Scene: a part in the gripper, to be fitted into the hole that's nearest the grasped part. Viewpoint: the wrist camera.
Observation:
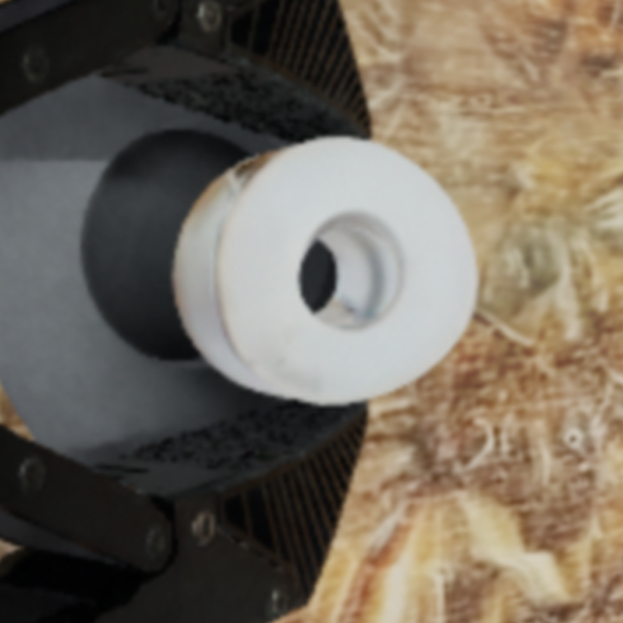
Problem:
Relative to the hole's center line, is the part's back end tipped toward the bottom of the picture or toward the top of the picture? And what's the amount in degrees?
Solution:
0.3 degrees up

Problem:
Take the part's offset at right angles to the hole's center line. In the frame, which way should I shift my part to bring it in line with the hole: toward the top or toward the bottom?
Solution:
top

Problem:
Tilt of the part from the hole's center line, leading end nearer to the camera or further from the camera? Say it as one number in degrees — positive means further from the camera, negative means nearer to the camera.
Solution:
0.1

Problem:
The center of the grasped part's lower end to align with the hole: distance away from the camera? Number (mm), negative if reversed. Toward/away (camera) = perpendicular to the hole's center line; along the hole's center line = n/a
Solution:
-18.4
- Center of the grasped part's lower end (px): x=297, y=277
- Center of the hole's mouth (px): x=209, y=247
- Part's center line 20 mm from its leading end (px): x=331, y=277

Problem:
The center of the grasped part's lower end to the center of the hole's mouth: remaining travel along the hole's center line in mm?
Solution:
Hard to tell from this far: about 0 to 21 mm. A closer look would help.
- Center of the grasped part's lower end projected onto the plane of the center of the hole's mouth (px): x=291, y=276
